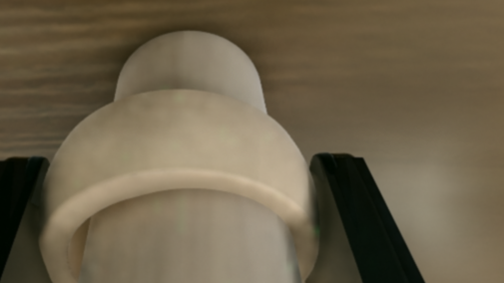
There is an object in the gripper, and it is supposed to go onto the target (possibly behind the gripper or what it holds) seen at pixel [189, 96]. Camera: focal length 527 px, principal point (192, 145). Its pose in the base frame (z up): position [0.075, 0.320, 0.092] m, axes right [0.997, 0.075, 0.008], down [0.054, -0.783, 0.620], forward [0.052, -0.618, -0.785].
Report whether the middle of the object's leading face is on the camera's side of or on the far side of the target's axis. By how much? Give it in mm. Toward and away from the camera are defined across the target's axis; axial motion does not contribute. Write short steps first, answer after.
Leading end at (179, 182), target at (189, 96)
Gap along the axis ≈ 25.4 mm
Pushed straight on, it lands at (180, 98)
Its miss has a component of 1.5 px away from the camera
Scale that way ≈ 4.12 px/mm
Offset = 1.5 / 4.12 = 0.4 mm
Answer: far side, 0.4 mm
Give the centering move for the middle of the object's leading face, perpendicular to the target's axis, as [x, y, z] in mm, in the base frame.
[1.7, 0.5, 0.0]
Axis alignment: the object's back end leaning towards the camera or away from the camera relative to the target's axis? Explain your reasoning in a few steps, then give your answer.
If it were straight, the object would be seen about 42° from end-on
It's seen about 49° from end-on
Its back end leans 49 - 42 = 7° away from the camera, so its leading end points towards the camera
Answer: away
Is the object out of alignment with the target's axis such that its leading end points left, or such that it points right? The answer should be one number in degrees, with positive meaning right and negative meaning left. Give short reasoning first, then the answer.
Leading end at (179, 182)
10 mm back along its center line: (179, 231)
If it were straight, that would be at (178, 226)
The difference has a component of 0.8 px right
At about 6.58 px/mm, that's 0.8 / 6.58 = 0.1 mm
Its back end leans asin(0.1 / 10) = 1° that way, so its leading end points left
Answer: -1
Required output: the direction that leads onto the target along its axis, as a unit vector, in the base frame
[0.00, 0.00, -1.00]
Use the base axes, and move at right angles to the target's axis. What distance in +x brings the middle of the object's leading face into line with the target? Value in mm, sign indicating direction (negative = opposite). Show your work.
Move right ≈ 1.7 mm, along [1.00, 0.06, 0.00]
Move away from the camera ≈ -0.4 mm, along [0.06, -1.00, 0.00]
x: 1.7 × 1.0 + -0.4 × 0.06 = 1.7 mm
Answer: 1.7
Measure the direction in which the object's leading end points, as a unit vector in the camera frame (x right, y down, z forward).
[-0.02, -0.70, 0.71]
